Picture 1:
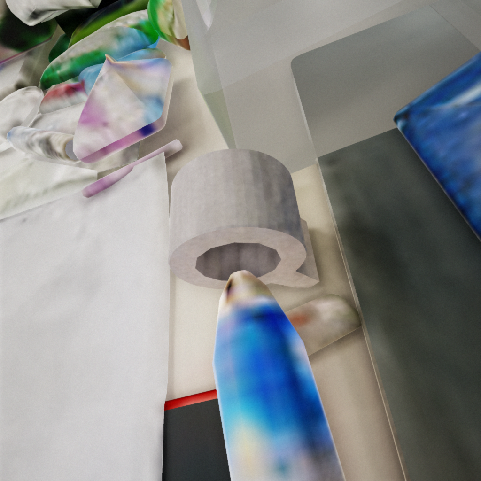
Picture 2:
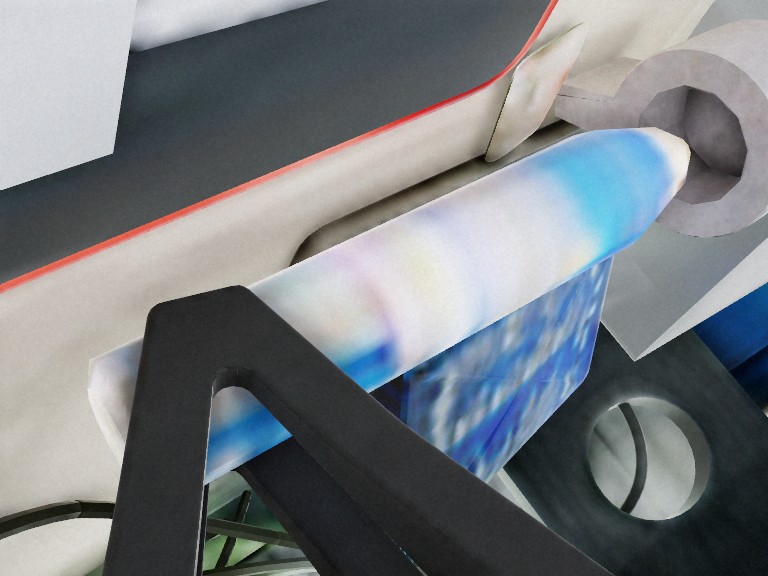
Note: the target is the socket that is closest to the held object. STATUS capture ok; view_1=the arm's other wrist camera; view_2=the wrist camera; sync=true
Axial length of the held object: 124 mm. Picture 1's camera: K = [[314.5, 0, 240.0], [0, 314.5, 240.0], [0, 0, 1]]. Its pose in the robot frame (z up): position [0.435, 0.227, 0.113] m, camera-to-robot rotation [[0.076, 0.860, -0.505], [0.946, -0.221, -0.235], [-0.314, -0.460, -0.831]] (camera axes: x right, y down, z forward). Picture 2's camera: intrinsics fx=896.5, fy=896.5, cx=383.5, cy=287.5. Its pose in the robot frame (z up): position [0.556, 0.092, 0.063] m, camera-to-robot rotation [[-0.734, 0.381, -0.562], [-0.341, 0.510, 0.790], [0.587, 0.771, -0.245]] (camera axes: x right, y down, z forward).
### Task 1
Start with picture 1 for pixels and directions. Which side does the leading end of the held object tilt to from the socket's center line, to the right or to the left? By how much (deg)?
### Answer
8 degrees left

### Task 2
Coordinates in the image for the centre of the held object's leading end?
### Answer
(239,274)

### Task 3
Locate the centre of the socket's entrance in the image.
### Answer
(238,263)

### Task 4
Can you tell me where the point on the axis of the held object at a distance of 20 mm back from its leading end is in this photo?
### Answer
(255,343)

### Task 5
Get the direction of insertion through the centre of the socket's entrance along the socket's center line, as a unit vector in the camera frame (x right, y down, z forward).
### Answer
[-0.08, -0.86, 0.50]

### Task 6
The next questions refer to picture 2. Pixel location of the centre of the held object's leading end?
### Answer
(678,151)

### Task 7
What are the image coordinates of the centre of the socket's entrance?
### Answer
(688,146)

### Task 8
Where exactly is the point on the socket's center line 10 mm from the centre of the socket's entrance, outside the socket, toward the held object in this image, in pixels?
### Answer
(661,160)

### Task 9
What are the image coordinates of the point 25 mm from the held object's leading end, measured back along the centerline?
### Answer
(593,194)

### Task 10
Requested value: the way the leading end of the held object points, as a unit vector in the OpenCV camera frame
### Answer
[0.80, -0.40, 0.44]

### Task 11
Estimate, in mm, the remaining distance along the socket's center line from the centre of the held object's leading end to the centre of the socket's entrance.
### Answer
3.5 mm

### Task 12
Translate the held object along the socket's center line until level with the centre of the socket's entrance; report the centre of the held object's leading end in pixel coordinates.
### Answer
(687,146)

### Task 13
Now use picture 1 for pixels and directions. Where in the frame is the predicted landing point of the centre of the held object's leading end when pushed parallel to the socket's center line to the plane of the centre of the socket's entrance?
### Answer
(238,264)
